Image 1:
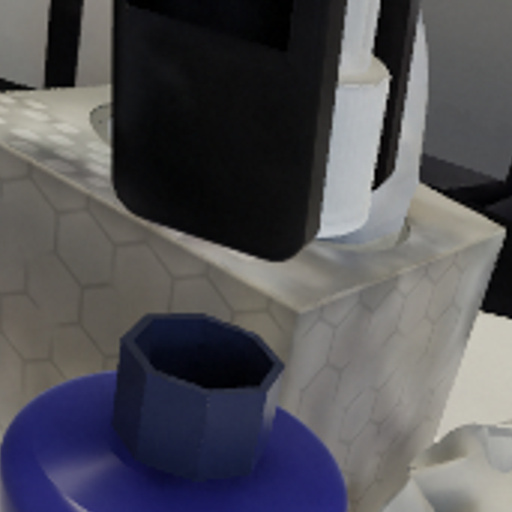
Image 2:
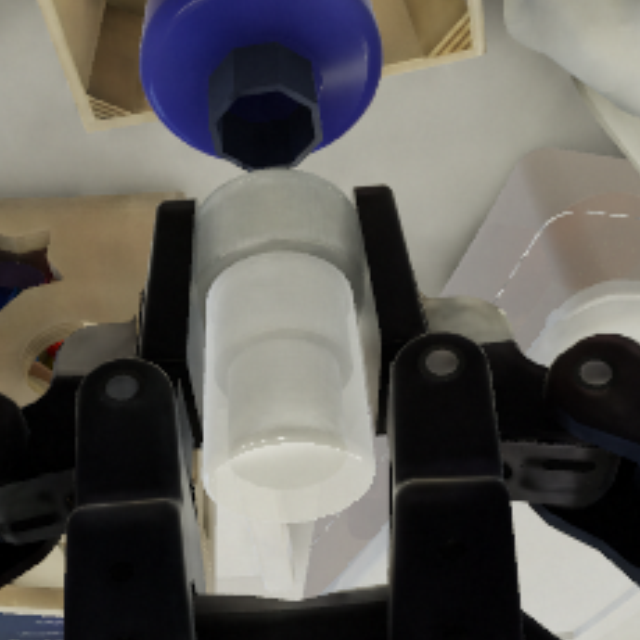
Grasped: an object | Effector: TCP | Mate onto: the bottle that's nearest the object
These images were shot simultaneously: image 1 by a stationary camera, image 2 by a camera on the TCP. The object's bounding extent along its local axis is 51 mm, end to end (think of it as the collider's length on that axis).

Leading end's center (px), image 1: (258, 190)
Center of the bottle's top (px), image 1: (206, 351)
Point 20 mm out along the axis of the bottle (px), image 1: (229, 214)
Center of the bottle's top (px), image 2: (266, 130)
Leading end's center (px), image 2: (275, 232)
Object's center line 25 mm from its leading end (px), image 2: (281, 340)
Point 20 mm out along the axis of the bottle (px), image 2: (271, 202)
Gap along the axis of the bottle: 24.3 mm
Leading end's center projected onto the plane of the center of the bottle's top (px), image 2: (269, 142)
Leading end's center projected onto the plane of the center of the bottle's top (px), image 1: (227, 359)

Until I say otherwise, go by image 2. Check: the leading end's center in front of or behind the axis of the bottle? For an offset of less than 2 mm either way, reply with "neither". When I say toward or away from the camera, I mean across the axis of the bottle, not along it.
Behind

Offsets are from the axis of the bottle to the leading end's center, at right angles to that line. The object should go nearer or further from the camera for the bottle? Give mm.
Nearer, 3.0 mm.

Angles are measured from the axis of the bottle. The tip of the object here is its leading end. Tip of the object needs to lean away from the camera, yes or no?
No

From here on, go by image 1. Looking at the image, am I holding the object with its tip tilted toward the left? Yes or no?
No

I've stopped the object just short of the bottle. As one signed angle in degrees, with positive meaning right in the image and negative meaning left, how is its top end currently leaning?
-4°

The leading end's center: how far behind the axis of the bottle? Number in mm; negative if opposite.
-0.7
